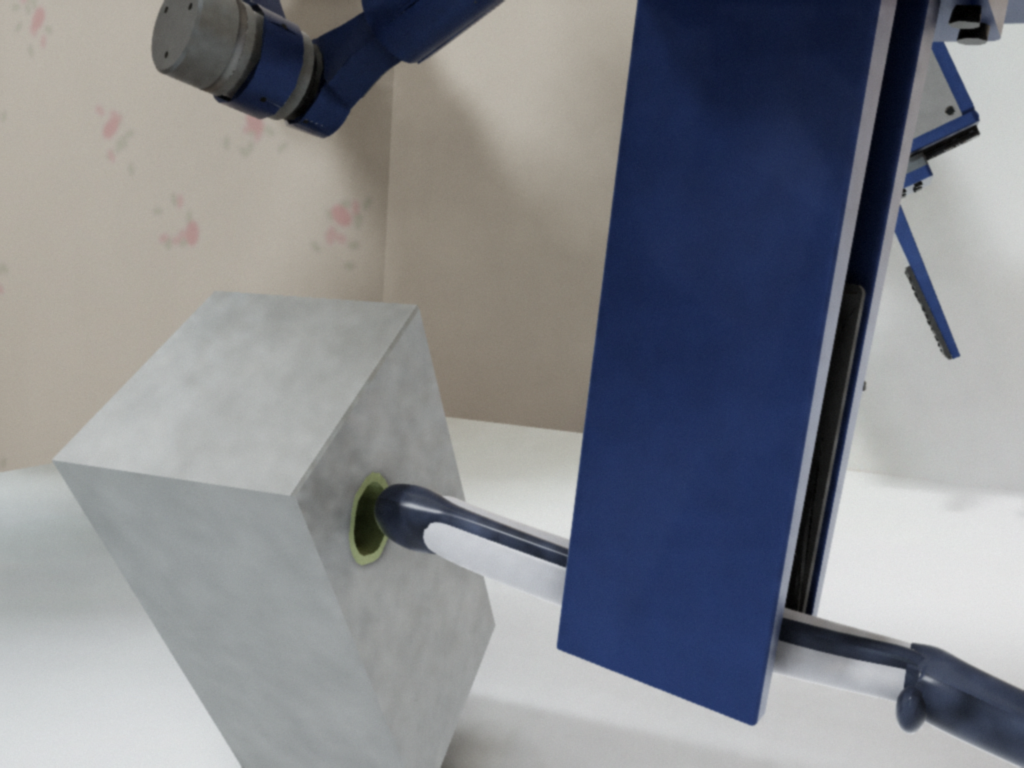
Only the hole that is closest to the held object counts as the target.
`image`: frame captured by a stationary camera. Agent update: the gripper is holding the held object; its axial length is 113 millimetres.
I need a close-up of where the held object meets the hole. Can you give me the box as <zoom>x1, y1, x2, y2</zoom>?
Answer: <zoom>260, 330, 640, 710</zoom>
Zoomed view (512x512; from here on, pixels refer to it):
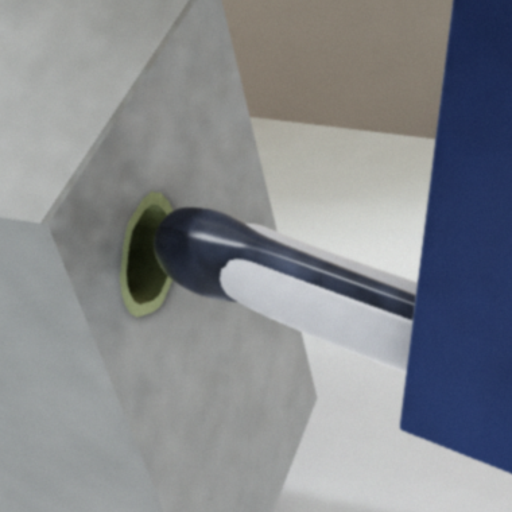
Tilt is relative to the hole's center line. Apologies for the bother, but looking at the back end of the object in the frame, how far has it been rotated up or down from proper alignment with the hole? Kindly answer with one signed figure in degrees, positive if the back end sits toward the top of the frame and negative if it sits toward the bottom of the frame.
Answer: -7°
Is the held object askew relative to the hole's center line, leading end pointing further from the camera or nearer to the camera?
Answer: further
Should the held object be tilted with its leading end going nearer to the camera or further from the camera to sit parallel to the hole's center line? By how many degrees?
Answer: nearer, 13°
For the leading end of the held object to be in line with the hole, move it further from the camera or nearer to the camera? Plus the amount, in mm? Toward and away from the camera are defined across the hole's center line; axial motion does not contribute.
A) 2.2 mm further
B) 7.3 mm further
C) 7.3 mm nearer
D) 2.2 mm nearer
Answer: A
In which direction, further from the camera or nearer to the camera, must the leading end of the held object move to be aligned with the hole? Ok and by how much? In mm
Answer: further, 2.2 mm
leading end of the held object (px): [172, 241]
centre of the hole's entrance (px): [150, 254]
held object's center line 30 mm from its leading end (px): [381, 309]
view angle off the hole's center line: 64°
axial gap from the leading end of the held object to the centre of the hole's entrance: 3.7 mm
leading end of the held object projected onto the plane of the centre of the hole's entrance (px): [145, 237]
